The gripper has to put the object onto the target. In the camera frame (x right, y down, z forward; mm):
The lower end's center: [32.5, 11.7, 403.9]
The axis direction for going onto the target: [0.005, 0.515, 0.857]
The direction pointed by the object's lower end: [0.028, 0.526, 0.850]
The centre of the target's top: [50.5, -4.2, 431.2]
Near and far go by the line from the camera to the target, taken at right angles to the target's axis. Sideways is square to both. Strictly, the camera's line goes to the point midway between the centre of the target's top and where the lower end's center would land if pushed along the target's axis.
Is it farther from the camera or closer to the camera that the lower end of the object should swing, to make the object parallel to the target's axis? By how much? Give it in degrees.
0 degrees
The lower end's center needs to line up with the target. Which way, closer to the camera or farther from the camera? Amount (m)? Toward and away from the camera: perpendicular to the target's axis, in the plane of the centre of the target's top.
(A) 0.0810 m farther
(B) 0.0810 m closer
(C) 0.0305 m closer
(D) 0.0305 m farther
D
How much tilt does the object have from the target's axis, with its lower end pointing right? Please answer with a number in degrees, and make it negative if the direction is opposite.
+1
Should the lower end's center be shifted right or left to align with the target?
Right
